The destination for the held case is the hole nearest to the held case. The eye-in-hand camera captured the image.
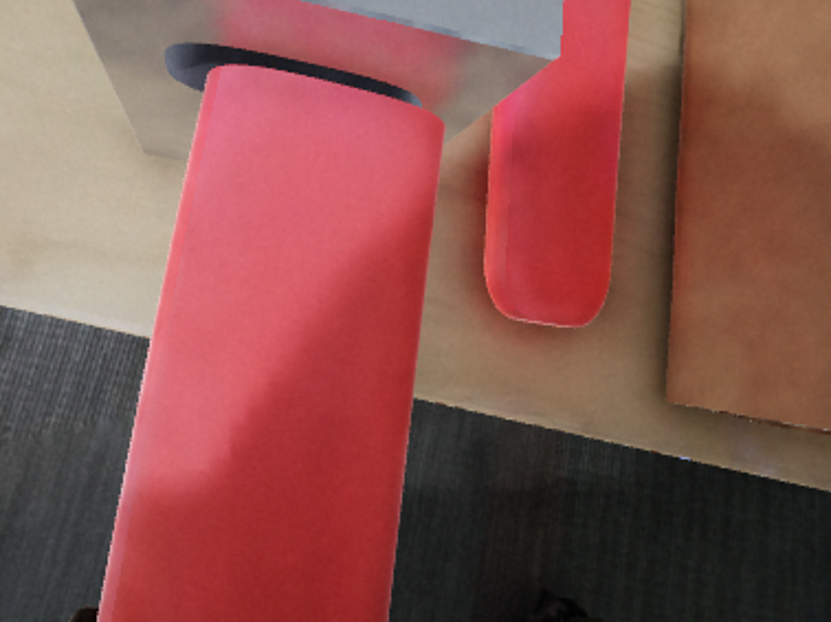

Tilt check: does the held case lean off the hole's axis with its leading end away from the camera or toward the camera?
Away
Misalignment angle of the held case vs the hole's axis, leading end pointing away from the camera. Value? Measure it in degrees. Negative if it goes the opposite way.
7
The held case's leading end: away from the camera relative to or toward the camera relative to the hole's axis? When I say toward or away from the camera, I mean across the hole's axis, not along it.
Toward
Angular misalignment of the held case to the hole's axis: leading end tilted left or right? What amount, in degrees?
0 deg
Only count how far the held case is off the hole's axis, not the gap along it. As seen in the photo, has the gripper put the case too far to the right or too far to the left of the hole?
It has put it too far to the right.
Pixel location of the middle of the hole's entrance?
(295,89)
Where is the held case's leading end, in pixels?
(327,111)
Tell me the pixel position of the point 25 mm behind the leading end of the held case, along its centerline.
(305,246)
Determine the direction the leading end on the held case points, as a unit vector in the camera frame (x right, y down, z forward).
[0.13, -0.93, 0.34]
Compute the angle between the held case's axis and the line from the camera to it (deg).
62
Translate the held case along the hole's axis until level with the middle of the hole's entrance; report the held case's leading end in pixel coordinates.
(330,89)
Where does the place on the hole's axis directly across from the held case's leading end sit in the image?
(291,110)
